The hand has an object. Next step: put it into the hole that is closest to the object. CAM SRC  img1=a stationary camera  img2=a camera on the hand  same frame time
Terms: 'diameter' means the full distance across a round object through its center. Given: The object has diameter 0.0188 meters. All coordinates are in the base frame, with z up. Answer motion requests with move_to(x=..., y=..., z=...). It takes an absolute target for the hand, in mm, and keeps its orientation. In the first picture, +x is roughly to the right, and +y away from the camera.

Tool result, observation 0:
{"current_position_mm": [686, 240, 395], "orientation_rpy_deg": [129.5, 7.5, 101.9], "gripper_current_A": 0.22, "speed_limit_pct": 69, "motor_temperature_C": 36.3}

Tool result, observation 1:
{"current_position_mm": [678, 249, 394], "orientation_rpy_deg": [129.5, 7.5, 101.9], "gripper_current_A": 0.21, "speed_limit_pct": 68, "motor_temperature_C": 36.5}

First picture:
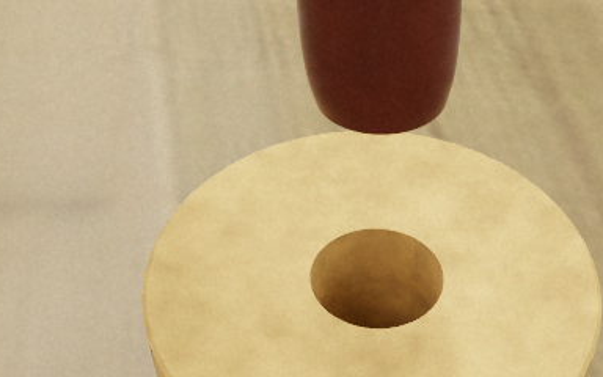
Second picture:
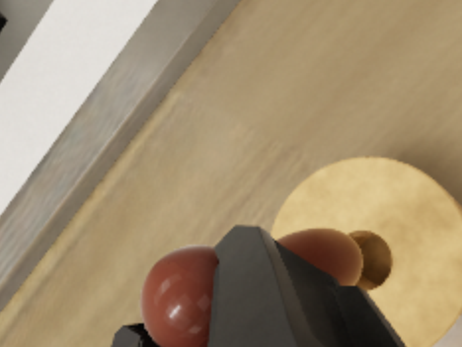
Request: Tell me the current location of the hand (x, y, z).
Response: [678, 249, 394]

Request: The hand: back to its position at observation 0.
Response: move_to(x=686, y=240, z=395)

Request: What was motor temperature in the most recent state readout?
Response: 36.5 C
